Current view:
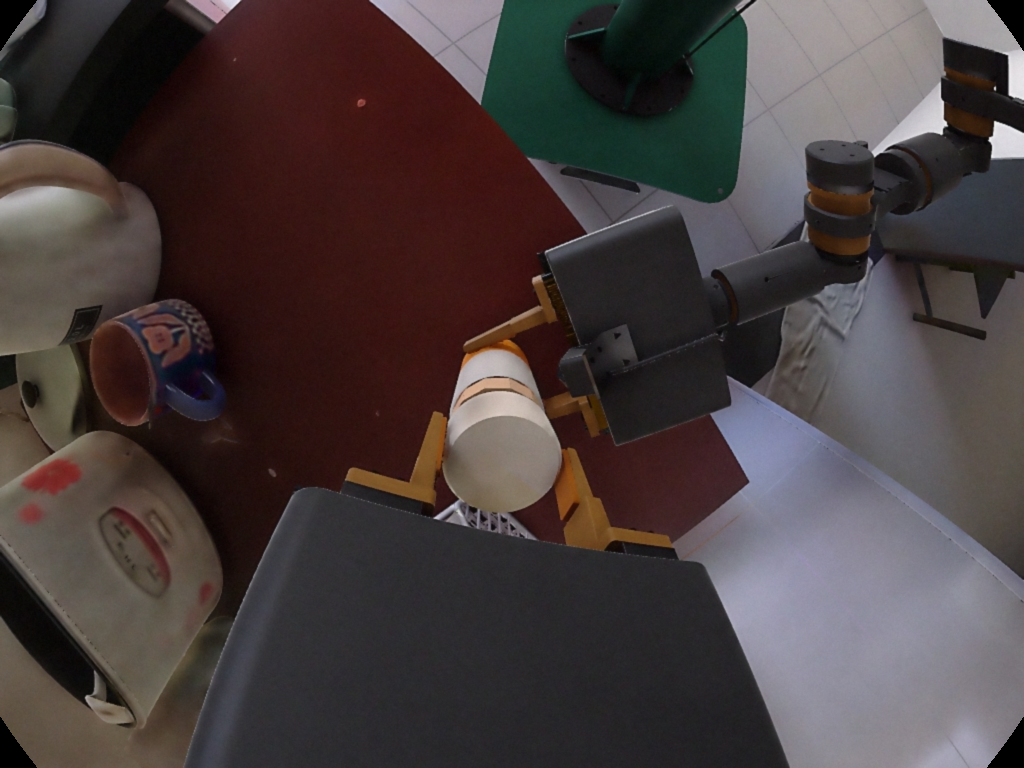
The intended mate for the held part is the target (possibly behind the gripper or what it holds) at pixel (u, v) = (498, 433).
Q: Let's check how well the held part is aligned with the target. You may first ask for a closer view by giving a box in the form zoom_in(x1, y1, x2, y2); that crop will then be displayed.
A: zoom_in(400, 360, 570, 530)
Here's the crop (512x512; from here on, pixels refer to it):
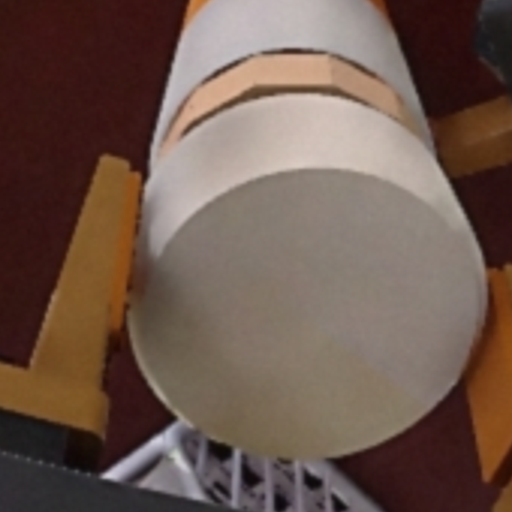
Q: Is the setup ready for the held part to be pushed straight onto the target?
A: Not yet. Tilt the held part's back end 4° to the left and 2° nearer to the camera, pivoting on its leading end. Then guide it straight on.
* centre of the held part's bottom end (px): (296, 248)
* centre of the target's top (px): (295, 220)
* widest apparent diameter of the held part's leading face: 328 px
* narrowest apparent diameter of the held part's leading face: 290 px
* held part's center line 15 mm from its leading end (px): (305, 295)
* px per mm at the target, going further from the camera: 5.6
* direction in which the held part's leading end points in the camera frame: [-0.12, -0.33, 0.94]
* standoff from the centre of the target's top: 11.0 mm
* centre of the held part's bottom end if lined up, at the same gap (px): (296, 248)
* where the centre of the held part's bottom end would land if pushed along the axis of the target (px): (295, 220)
